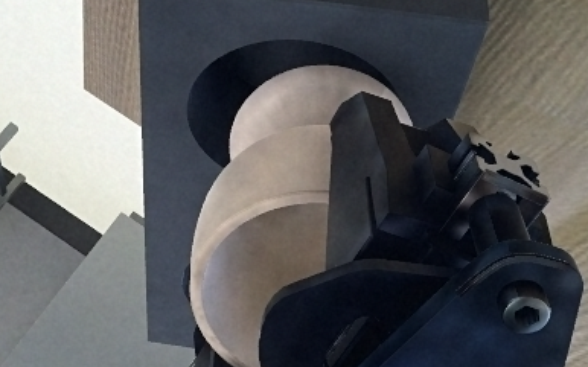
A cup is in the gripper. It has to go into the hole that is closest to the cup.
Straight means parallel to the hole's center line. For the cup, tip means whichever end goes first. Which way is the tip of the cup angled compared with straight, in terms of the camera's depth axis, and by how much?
Away from the camera, 19°
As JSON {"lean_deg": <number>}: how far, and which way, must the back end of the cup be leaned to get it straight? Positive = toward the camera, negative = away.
{"lean_deg": -19}
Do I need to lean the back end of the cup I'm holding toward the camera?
No.
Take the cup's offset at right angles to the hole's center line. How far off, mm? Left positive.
-7.1 mm
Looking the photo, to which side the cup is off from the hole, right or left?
Right
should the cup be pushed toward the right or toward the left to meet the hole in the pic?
toward the left
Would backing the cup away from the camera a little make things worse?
No
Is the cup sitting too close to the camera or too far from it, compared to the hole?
Too close
